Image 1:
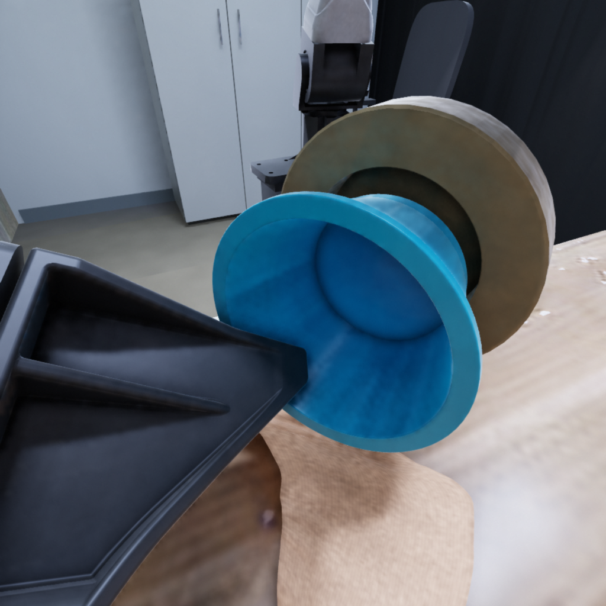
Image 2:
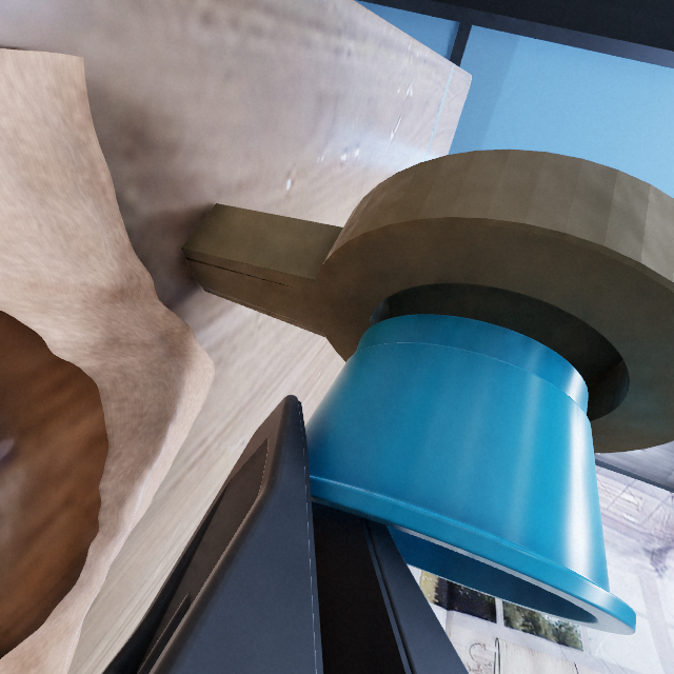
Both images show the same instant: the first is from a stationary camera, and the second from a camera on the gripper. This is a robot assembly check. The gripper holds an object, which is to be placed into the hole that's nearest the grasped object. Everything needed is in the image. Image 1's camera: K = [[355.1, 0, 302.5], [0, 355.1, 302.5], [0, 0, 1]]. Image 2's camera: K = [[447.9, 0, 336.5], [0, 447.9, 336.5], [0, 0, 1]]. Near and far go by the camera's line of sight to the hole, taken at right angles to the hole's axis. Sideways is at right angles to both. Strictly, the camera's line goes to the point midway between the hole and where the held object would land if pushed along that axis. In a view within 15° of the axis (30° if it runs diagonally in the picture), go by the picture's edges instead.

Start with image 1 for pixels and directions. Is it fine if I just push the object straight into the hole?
Not yet. Tilt the object's tail end 3° to the far side, pivoting on its leading end. Move the object 3 mm left and 3 mm to the near side. Then guide it straight in.
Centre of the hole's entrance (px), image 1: (385, 258)
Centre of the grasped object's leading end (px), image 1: (381, 274)
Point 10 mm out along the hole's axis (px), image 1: (372, 271)
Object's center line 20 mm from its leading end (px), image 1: (357, 301)
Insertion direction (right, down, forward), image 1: [0.56, -0.50, 0.66]
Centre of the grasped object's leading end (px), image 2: (463, 378)
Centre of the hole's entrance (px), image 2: (483, 365)
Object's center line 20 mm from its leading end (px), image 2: (443, 454)
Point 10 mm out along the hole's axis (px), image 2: (473, 400)
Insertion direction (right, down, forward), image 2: [0.40, -0.80, 0.45]
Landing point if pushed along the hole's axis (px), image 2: (468, 363)
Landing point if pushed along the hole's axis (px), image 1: (387, 268)
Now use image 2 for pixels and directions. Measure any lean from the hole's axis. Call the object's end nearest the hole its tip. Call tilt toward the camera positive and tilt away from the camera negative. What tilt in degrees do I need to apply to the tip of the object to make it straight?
-2°
